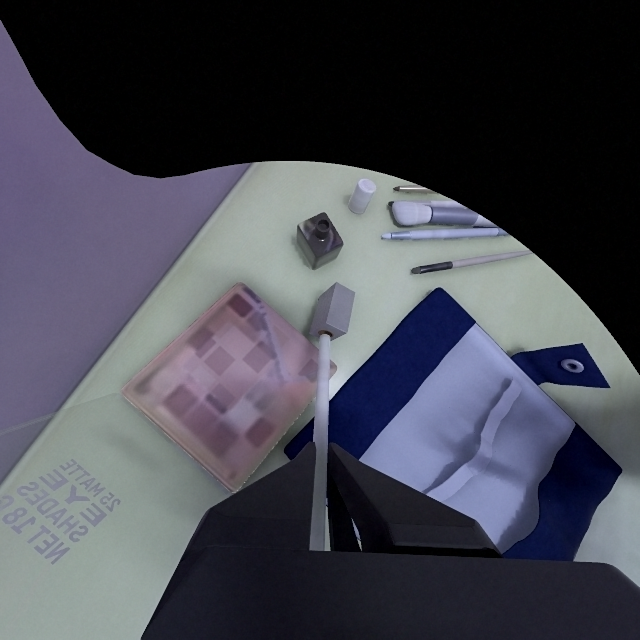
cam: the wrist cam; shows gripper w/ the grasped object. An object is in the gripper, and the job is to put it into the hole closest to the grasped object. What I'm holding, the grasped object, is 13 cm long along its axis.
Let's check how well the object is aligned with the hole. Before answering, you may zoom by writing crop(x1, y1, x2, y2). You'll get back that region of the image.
crop(260, 300, 360, 400)
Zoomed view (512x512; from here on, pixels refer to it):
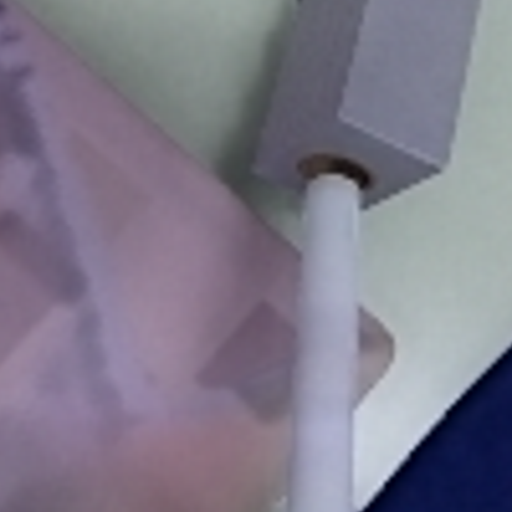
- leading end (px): (333, 185)
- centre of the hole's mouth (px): (336, 174)
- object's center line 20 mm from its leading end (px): (327, 314)
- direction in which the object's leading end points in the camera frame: [0.05, -0.75, 0.66]
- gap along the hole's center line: 3.4 mm
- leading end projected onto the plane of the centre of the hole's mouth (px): (339, 162)
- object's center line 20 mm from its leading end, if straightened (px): (299, 325)
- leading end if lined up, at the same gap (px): (331, 196)
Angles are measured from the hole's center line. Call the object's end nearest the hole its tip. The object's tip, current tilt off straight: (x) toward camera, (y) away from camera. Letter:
y
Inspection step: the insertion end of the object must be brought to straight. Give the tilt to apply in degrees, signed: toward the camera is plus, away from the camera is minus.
13.1°
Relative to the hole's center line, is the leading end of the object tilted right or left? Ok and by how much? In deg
8.9 degrees left
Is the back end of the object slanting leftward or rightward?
It slants rightward.
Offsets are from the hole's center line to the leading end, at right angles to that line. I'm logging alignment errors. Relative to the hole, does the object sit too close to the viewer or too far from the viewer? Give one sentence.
It sits too close to the viewer.
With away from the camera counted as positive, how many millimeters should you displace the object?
3.6 mm
